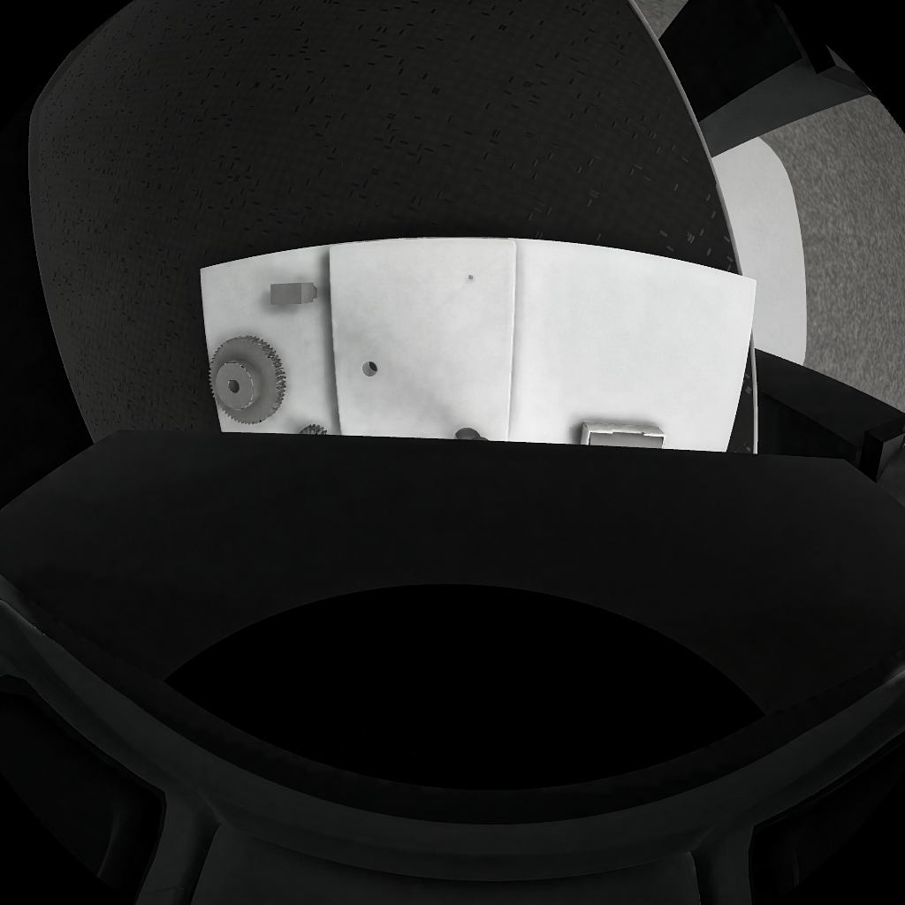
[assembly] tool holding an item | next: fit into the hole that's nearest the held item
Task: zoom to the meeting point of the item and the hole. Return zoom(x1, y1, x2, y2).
zoom(430, 390, 530, 490)
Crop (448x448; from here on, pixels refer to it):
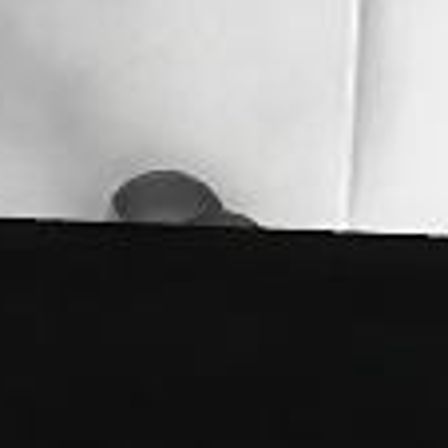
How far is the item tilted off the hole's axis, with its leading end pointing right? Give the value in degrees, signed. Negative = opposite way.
0
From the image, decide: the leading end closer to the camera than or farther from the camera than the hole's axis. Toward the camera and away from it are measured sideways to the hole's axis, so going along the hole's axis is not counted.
Farther
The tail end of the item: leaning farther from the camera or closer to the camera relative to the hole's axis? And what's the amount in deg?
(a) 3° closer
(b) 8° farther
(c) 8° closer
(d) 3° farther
c
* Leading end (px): x=220, y=268
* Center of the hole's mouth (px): x=164, y=229
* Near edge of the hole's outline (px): x=171, y=171
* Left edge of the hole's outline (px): x=102, y=221
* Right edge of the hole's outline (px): x=226, y=236
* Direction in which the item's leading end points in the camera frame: [0.08, -0.28, 0.96]
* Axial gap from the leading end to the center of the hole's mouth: 0.57 cm
